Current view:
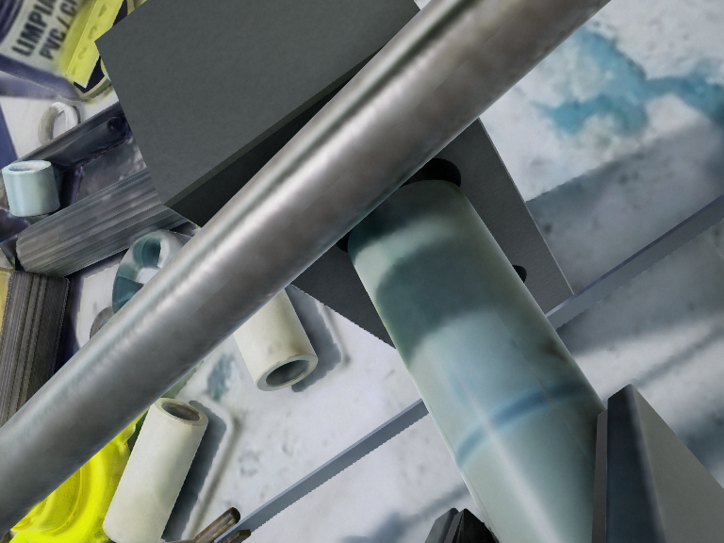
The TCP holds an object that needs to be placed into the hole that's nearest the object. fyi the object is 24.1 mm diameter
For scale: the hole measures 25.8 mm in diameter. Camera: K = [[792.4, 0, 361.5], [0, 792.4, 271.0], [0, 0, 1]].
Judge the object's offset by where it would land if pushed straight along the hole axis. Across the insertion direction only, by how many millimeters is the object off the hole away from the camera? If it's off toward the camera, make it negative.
+5 mm

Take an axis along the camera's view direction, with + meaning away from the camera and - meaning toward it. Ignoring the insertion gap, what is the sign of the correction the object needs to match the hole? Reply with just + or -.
-

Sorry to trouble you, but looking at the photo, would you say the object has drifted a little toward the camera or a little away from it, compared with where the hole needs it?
away

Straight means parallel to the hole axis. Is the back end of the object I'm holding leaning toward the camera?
Yes.

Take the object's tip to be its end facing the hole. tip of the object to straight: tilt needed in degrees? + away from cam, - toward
-6°

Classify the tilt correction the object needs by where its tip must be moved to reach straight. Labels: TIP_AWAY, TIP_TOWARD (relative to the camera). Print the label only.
TIP_TOWARD
